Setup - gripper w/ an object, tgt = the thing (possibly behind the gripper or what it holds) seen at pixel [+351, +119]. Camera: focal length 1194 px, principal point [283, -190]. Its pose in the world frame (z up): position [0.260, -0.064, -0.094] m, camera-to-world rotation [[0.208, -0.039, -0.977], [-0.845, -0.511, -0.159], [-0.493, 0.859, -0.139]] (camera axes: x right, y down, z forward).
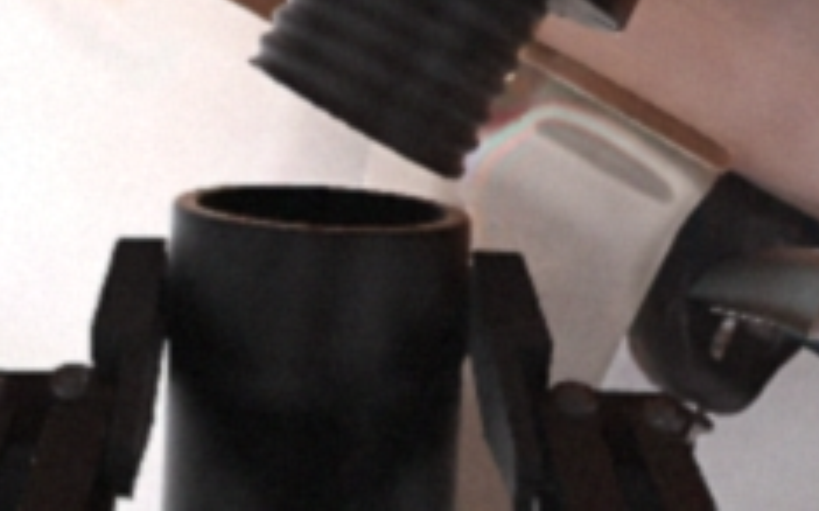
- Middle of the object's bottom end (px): [321, 204]
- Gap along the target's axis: 12.6 mm
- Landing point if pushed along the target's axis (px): [363, 126]

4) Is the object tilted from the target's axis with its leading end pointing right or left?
Left

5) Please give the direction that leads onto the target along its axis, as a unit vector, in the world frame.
[0.00, 0.00, -1.00]

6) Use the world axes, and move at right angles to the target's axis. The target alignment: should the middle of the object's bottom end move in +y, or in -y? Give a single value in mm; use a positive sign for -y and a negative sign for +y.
-1.8

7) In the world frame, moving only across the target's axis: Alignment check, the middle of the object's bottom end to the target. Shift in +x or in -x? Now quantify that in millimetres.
1.0 mm -x

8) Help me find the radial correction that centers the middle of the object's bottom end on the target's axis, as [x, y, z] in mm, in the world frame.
[-1.0, 1.8, 0.0]
